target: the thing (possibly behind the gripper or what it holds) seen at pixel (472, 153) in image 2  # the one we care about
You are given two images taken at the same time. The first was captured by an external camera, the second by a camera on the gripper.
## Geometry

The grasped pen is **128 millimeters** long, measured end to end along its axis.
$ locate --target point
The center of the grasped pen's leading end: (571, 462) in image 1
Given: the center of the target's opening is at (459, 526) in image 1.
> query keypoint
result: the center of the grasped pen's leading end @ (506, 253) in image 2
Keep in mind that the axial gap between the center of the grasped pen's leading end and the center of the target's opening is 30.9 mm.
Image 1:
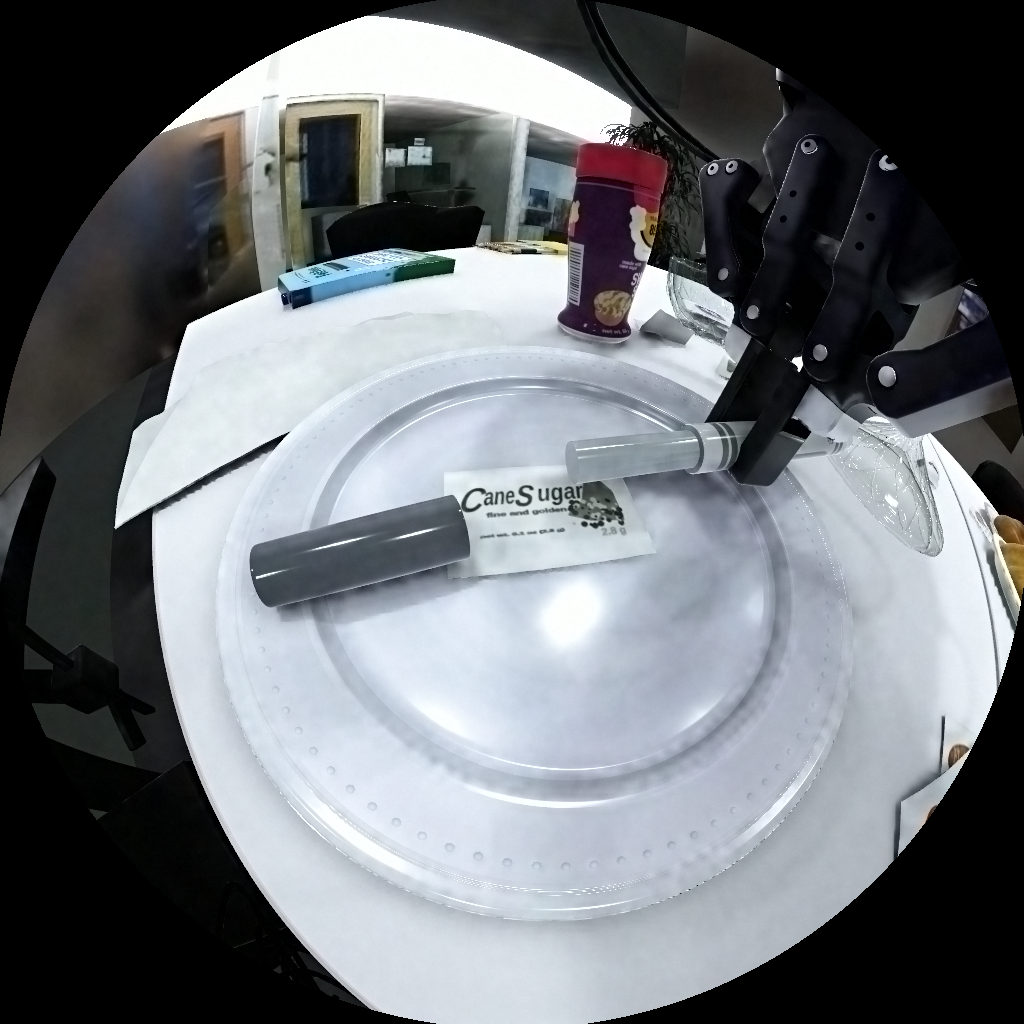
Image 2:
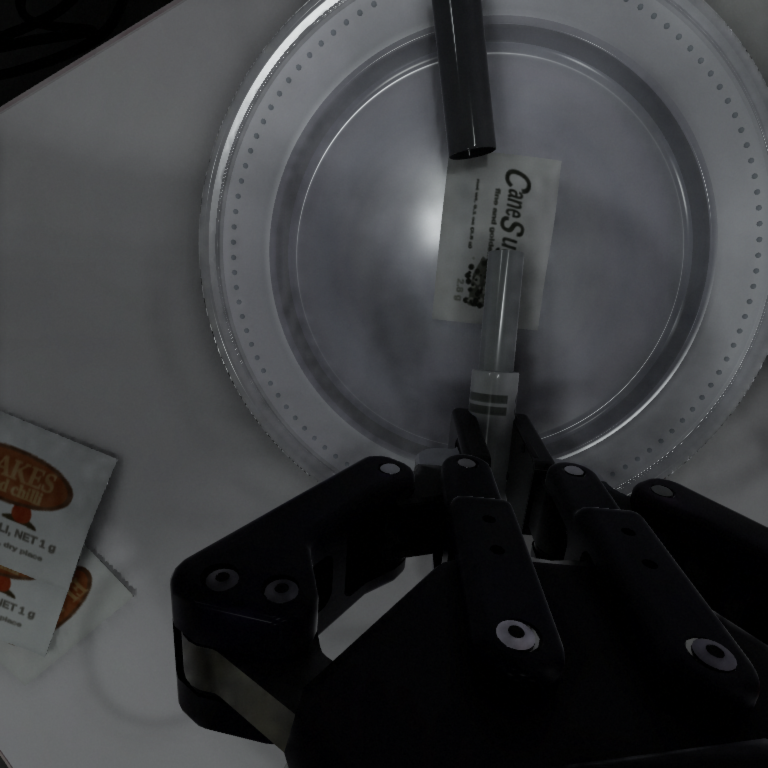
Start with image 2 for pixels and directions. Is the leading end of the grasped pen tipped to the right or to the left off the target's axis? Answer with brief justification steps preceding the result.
Leading end at (506, 253)
50 mm back along its center line: (491, 415)
If it were straight, that would be at (521, 410)
The difference has a component of 30.3 px to the left
At about 3.21 px/mm, that's 30.3 / 3.21 = 9.4 mm
Its rear end leans asin(9.4 / 50) = 11° that way, so its leading end points to the right
Answer: Right
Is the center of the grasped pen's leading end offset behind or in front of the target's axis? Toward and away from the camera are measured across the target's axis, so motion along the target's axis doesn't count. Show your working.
Image 2: leading end at (506, 253), target at (472, 153)
Image 1: leading end at (571, 462), target at (459, 526)
Let g be the gap along the axis, d the offset away from image 2's camera, and s the offset to the right in image 2
s ≈ 7.0 mm
In image 2 it looks 29.5 mm out along the axis: 0.98 g + 0.18 d = 29.5
In image 1 it looks -8.5 mm across the axis (down is positive): 0.47 d - 0.88 s = -8.5
Solving: g = 31.0 mm, d = -5.0 mm
Answer: In front
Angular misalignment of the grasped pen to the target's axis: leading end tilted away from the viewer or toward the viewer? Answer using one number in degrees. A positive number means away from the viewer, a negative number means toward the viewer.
9
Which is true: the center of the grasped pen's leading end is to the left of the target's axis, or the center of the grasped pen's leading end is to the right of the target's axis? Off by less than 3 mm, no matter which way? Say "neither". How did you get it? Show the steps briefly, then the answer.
Leading end at (506, 253), target at (472, 153)
Gap along the axis ≈ 30.9 mm
Pushed straight in, it lands at (495, 145)
Its miss has a component of 24.2 px to the right
Scale that way ≈ 3.45 px/mm
Offset = 24.2 / 3.45 = 7.0 mm
Answer: Right
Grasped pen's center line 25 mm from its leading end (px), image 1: (657, 452)
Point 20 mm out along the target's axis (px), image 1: (540, 506)
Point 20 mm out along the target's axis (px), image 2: (479, 221)
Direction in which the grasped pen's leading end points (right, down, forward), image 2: [0.07, -0.99, -0.09]
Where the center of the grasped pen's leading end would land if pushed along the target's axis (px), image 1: (451, 488)
